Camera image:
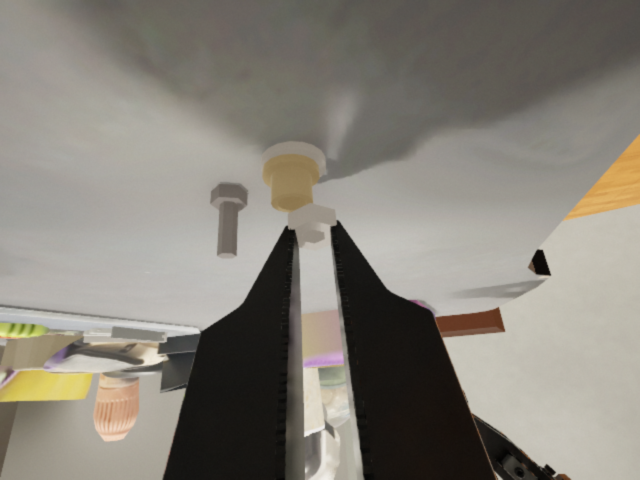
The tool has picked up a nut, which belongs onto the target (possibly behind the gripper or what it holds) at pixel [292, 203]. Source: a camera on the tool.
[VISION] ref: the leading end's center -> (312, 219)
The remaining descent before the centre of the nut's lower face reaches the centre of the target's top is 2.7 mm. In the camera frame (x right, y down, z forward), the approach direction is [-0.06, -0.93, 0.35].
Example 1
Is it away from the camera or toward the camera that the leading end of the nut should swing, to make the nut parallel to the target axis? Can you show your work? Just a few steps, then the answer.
If it were straight, the nut would be seen about 66° from end-on
It's seen about 53° from end-on
Its tail end leans 66 - 53 = 13° toward the camera, so its leading end points away from the camera
Answer: toward
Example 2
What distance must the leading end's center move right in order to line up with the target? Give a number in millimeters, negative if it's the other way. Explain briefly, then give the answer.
Leading end at (312, 219), target at (292, 203)
Gap along the axis ≈ 2.7 mm
Pushed straight on, it lands at (311, 209)
Its miss has a component of 19.1 px right
Scale that way ≈ 4.13 px/mm
Offset = 19.1 / 4.13 = 4.6 mm
Answer: -4.6
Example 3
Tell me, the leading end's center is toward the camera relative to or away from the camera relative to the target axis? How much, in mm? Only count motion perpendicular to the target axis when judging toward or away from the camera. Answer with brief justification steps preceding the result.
Leading end at (312, 219), target at (292, 203)
Gap along the axis ≈ 2.7 mm
Pushed straight on, it lands at (311, 209)
Its miss has a component of 7.2 px away from the camera
Scale that way ≈ 1.87 px/mm
Offset = 7.2 / 1.87 = 3.9 mm
Answer: away, 3.9 mm
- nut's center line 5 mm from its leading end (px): (313, 236)
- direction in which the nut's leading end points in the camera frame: [-0.07, -0.84, 0.54]
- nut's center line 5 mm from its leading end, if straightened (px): (313, 238)
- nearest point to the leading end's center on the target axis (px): (292, 213)
